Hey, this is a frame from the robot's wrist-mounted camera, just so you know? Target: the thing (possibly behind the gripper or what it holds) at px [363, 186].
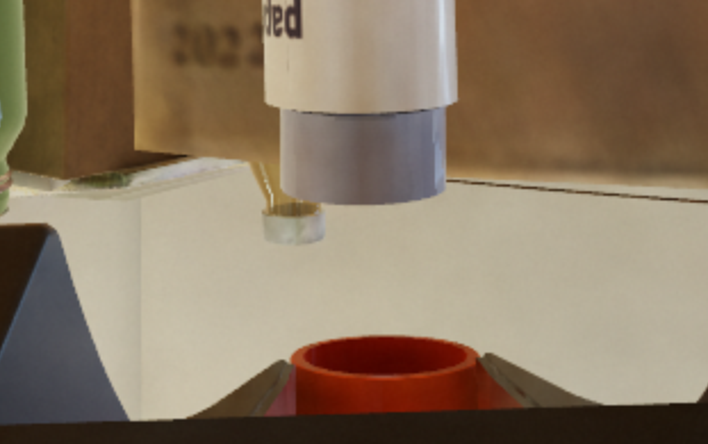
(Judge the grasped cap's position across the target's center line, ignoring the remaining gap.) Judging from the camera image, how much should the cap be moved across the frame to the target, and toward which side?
2.7 mm toward the left
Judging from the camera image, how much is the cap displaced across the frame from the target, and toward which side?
2.7 mm toward the right
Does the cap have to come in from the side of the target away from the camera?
Yes
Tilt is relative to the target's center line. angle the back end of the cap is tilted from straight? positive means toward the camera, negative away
+8°
